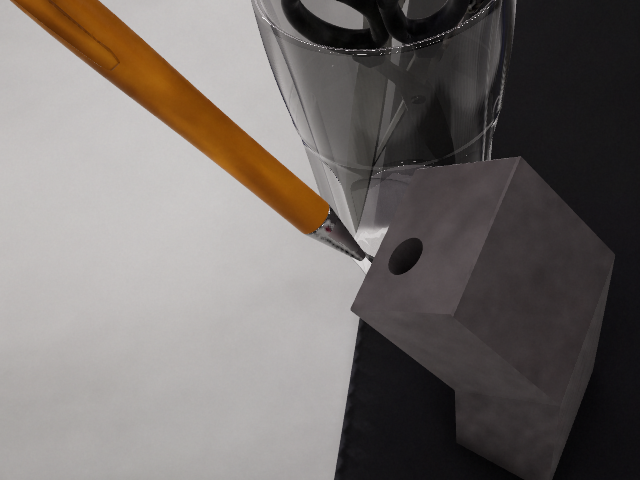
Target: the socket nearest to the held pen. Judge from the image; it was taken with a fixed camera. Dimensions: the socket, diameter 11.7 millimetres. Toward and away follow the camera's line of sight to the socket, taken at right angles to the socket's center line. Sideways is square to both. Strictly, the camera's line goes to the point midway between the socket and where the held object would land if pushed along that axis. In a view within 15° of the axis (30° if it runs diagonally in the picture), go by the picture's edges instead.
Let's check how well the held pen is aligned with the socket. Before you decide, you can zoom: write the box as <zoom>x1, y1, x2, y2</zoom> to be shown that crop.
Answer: <zoom>220, 140, 440, 360</zoom>
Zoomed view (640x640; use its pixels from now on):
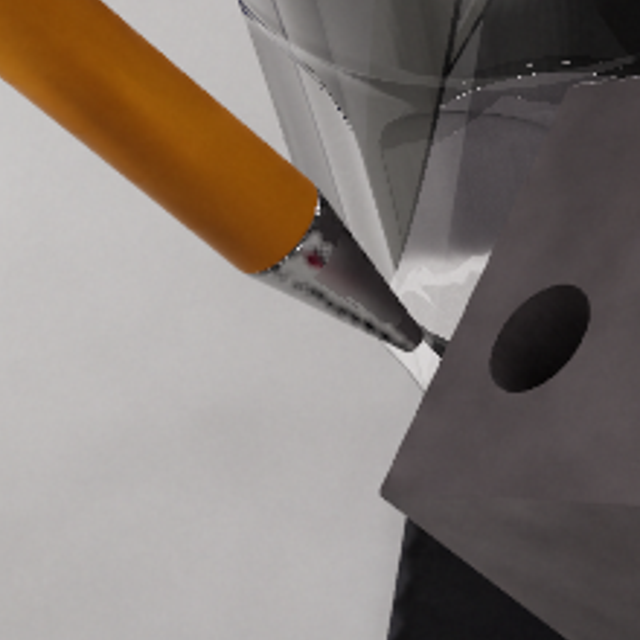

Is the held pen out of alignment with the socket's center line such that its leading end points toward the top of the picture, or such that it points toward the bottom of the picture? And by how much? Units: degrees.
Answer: down, 0.4 degrees

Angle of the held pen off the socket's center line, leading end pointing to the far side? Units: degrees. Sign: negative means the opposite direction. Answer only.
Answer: -0.5

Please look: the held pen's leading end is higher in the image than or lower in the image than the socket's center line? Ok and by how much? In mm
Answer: lower, 7 mm

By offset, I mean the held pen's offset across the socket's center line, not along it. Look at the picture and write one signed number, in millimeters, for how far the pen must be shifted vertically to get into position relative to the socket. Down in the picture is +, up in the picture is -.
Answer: -7 mm

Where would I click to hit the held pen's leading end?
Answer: (414, 342)

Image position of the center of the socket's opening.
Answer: (539, 337)

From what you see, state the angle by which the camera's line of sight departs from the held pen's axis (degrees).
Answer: 57.7 degrees

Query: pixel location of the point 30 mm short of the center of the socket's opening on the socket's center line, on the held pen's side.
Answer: (320, 151)

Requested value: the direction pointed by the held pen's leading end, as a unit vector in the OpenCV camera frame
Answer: [0.67, 0.55, 0.49]

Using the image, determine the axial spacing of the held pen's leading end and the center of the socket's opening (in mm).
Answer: 12 mm

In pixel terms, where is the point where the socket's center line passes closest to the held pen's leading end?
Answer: (456, 267)

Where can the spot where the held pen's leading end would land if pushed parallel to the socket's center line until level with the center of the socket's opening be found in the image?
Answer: (498, 411)
